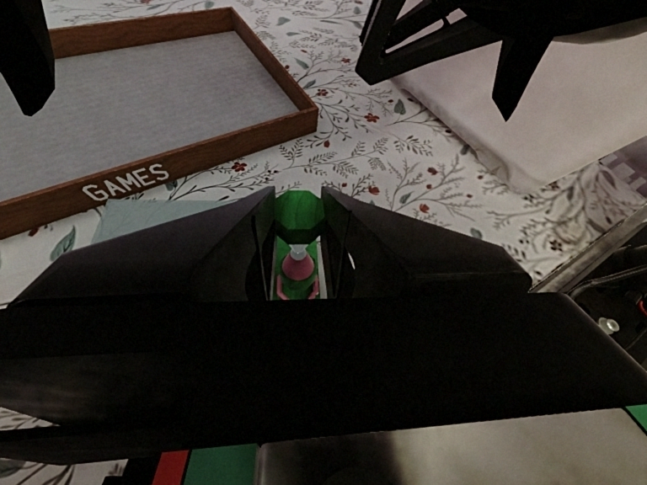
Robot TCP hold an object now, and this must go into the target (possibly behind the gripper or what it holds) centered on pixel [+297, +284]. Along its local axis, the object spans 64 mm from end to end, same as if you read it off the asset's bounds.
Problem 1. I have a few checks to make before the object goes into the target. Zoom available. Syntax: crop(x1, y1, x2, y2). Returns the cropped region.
crop(230, 190, 380, 340)
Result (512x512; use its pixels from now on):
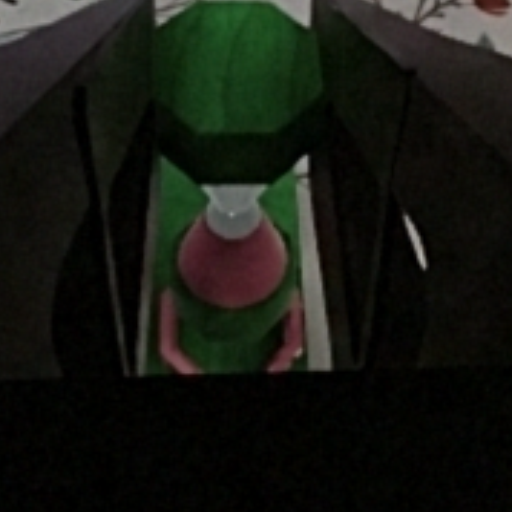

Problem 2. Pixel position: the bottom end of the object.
x=232, y=287

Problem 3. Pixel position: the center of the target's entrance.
x=231, y=320

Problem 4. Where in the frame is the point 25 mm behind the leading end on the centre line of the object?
x=233, y=221

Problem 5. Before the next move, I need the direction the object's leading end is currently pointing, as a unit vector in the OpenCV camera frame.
[-0.10, 0.55, 0.83]

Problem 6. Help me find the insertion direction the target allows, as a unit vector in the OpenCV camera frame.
[-0.12, 0.42, 0.90]

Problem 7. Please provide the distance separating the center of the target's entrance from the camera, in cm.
18.2 cm

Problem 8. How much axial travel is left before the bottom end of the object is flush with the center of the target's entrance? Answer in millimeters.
Can't tell exactly when looking along the axis: roughly 29 to 49 mm. A side view would help.

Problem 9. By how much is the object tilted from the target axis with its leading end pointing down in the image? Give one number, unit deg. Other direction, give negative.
+8

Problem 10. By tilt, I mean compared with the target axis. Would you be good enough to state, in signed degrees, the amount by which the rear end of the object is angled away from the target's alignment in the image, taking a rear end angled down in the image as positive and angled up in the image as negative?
-8°

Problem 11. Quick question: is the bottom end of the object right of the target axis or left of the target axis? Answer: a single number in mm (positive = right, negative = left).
-0.2
